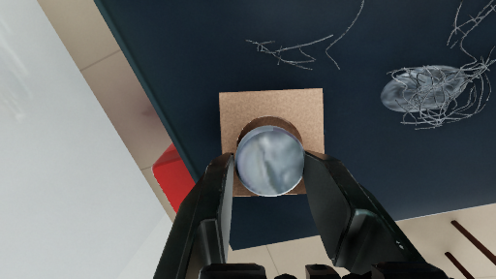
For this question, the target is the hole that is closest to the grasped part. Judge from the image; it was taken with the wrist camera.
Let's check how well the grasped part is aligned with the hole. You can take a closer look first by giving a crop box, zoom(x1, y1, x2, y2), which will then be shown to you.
zoom(180, 80, 330, 230)
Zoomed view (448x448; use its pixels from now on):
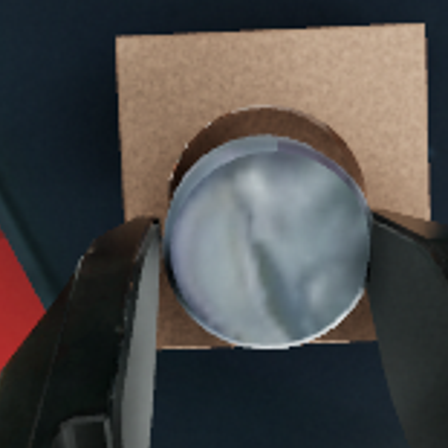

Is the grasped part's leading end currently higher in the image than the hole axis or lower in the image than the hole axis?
Lower

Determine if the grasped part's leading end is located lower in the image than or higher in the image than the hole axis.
Lower

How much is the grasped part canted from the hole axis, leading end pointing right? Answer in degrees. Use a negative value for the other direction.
0

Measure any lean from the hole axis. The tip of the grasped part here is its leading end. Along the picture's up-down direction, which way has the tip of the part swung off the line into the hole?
Upward

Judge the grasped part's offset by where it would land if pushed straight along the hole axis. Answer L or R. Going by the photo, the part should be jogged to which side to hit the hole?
R

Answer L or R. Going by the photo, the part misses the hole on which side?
L
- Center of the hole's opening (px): (266, 206)
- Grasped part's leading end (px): (262, 230)
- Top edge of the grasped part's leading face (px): (264, 134)
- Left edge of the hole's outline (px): (166, 206)
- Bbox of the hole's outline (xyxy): [167, 105, 367, 306]
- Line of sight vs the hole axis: 9°
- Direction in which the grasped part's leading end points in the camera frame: [0.00, -0.17, 0.99]

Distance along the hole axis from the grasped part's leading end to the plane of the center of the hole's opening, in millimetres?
Unclear from nearly end-on: about 0 to 10 mm. A look from the side would settle it.
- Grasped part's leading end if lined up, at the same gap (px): (269, 209)
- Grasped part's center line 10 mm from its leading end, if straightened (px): (268, 238)
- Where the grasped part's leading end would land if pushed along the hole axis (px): (259, 227)
